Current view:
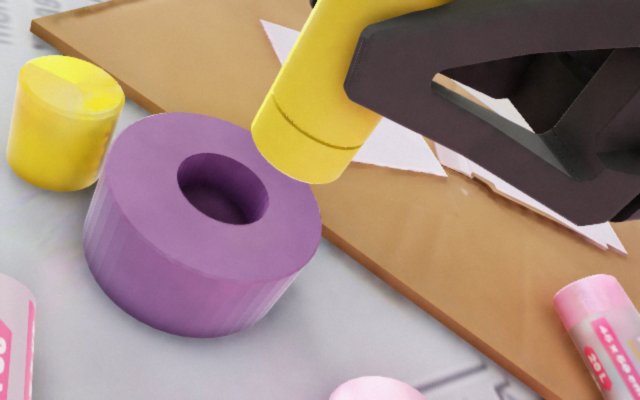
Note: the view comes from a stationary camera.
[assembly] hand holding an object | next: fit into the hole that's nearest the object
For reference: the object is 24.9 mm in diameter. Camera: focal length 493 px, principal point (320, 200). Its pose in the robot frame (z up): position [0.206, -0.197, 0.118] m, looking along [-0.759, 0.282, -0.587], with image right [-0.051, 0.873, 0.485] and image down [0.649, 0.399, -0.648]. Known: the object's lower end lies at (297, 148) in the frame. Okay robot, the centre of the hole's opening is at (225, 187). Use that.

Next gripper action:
Shift the object 10.8 mm to the left and 2.4 mm further from the camera. Then slide it straight in.
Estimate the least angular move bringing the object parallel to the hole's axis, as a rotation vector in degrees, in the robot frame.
[-1, -1, 0]
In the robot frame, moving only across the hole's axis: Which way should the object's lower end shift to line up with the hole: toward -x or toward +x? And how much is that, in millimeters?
-x, 4.4 mm
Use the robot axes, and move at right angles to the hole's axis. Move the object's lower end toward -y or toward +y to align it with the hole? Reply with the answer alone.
-y
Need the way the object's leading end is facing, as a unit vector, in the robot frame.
[-0.02, 0.01, -1.00]
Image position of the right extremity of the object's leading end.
(340, 174)
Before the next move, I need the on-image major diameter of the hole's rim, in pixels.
99 px
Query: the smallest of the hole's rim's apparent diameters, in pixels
62 px
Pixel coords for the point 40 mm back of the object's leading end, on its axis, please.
(388, 5)
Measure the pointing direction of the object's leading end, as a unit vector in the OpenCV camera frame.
[-0.48, 0.64, 0.60]
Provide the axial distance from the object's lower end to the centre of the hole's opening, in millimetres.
24.7 mm
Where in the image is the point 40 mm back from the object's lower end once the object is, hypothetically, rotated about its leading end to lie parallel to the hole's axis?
(389, 5)
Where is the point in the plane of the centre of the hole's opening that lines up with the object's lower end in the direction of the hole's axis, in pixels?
(256, 212)
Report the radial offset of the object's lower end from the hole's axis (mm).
11.0 mm
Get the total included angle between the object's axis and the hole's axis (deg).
1 degree
